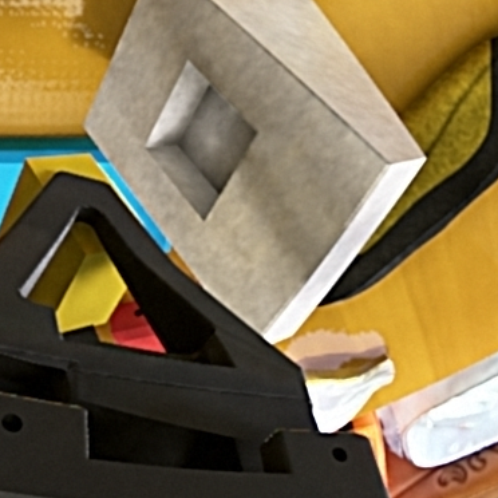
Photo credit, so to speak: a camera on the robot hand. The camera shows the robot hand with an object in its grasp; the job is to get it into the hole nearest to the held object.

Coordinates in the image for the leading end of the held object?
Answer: (111, 237)

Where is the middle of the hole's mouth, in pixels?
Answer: (196, 140)

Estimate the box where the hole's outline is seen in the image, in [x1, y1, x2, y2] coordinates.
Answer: [144, 59, 257, 221]

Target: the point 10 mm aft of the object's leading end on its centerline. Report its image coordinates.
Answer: (80, 242)

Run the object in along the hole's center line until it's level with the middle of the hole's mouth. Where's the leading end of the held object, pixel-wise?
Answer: (202, 221)

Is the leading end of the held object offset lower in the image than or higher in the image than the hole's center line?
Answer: Lower

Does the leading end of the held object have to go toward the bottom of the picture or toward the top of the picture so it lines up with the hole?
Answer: Up

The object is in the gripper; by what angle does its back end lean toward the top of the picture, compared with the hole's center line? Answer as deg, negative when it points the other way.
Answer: 0

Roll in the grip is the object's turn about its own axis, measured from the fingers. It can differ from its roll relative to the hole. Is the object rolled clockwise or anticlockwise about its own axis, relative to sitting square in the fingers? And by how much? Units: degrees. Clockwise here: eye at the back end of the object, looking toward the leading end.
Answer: 1° clockwise

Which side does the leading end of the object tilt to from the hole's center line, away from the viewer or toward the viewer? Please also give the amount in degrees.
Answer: 0°
